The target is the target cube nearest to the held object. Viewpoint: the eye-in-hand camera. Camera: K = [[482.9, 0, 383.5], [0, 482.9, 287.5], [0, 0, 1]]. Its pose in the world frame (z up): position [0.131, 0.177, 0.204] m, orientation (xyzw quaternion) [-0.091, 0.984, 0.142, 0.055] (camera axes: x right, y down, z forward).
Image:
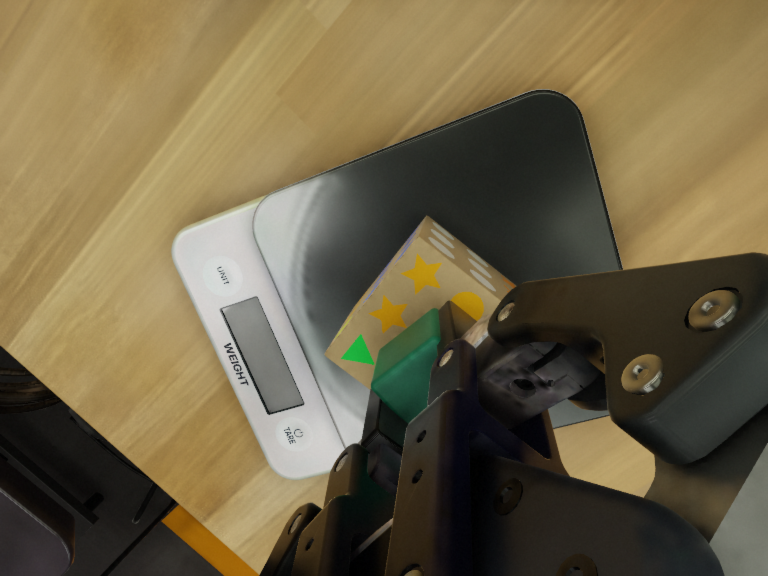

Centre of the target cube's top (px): [431, 347]
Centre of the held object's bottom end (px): [430, 354]
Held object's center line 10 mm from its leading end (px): [430, 368]
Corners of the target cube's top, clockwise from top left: [418, 235], [549, 338], [443, 446], [322, 355]
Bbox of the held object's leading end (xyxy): [376, 304, 485, 402]
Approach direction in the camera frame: [0.13, -0.27, 0.95]
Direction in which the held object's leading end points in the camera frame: [0.09, -0.31, 0.95]
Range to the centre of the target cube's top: 17.0 cm
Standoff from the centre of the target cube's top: 7 mm
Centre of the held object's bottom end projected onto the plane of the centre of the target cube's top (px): [431, 346]
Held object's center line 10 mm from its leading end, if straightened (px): [429, 367]
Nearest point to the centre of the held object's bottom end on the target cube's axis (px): [430, 355]
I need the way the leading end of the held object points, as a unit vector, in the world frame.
[0.05, -0.03, -1.00]
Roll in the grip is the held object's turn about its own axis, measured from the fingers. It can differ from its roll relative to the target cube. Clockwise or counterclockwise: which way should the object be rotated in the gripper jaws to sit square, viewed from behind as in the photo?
Counterclockwise
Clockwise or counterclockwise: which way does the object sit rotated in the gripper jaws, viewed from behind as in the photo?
Clockwise
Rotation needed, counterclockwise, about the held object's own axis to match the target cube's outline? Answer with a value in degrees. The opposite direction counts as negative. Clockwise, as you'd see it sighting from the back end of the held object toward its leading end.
+11
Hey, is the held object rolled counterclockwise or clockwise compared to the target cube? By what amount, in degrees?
Clockwise, 11°
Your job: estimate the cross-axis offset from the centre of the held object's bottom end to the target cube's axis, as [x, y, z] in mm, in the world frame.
[-0.2, 0.0, 0.0]
